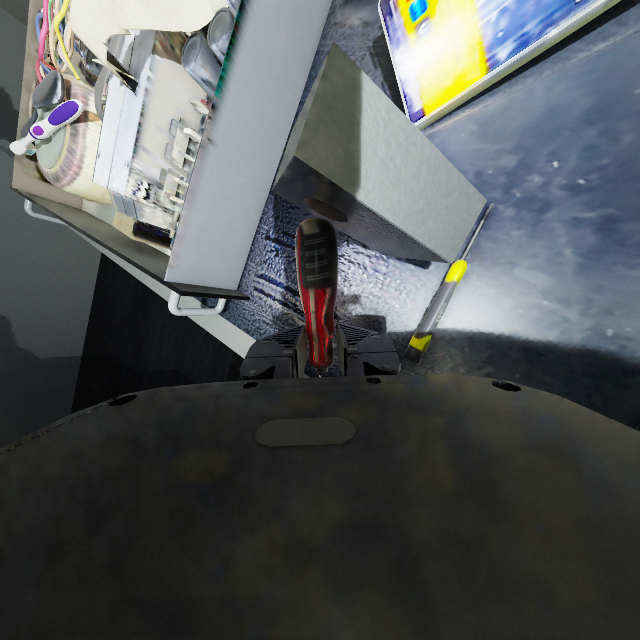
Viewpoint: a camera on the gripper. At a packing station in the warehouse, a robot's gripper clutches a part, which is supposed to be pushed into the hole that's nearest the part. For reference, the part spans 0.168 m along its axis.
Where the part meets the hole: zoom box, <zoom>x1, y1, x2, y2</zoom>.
<zoom>190, 160, 390, 360</zoom>
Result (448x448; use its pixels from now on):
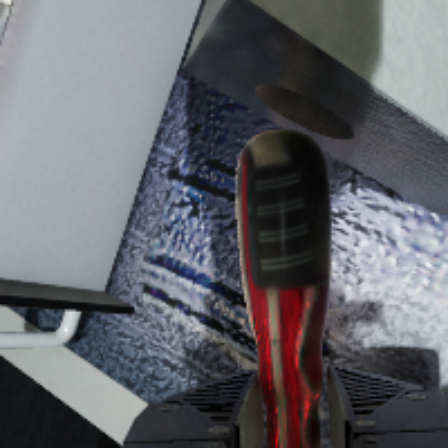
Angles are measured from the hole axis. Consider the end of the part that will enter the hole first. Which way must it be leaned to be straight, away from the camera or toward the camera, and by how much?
Toward the camera, 3°
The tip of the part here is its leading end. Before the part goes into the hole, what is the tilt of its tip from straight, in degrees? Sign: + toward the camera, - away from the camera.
-3°
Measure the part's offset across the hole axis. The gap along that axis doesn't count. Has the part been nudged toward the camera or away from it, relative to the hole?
Away from it
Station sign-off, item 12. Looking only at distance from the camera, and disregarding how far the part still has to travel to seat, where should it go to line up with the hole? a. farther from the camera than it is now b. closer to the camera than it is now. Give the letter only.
b
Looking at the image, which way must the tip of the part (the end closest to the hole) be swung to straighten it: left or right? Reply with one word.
right
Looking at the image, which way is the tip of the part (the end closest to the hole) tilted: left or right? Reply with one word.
left
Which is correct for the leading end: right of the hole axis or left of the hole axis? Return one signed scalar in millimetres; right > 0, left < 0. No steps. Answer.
-5
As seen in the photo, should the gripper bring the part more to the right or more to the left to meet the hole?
It should bring it more to the right.
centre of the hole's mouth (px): (305, 114)
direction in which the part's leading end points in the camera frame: [-0.05, -0.98, -0.21]
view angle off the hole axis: 76 degrees
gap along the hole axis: 6 mm
